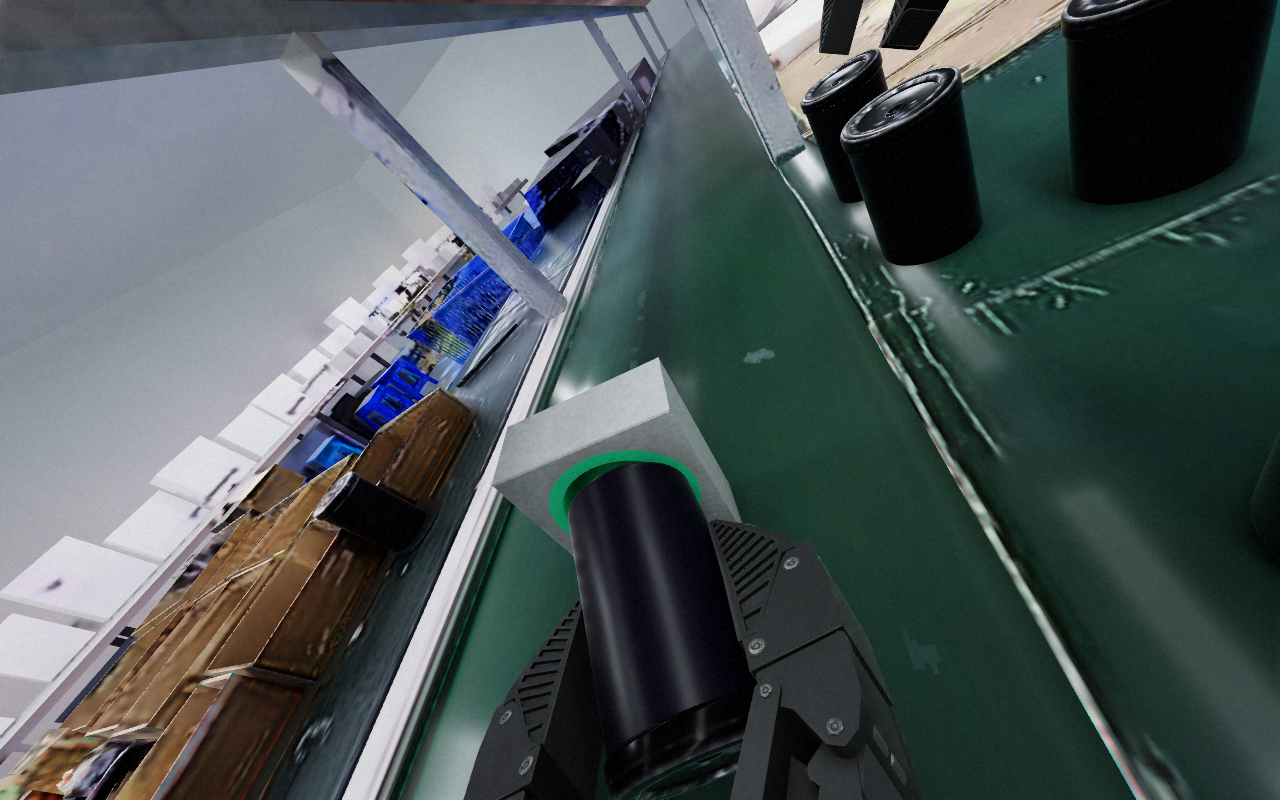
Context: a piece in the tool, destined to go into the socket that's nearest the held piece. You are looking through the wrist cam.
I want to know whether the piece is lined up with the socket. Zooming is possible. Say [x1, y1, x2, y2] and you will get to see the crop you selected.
[400, 250, 950, 800]
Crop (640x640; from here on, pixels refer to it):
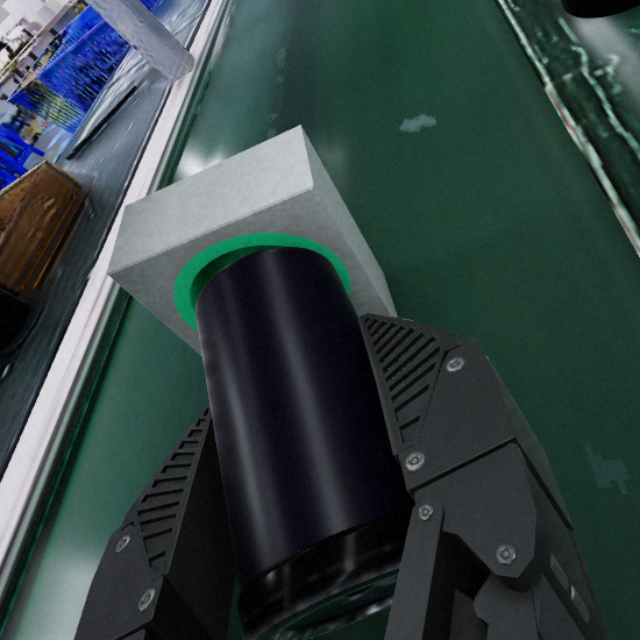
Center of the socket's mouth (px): [263, 295]
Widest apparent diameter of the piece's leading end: 147 px
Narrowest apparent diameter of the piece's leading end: 87 px
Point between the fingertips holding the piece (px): [305, 379]
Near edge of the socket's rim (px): [259, 245]
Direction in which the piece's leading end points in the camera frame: [-0.27, -0.61, 0.75]
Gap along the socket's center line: 7 mm
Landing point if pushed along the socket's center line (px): [267, 283]
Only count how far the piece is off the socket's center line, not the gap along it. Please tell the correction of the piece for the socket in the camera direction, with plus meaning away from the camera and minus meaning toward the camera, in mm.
+8 mm
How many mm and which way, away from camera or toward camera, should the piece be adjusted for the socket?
8 mm away from the camera.
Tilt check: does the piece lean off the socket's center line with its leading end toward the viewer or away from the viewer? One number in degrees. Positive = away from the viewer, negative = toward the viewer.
-2
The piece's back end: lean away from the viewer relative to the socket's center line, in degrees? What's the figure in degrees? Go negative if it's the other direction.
+2
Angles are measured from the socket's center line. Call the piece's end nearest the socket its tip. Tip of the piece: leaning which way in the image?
Left
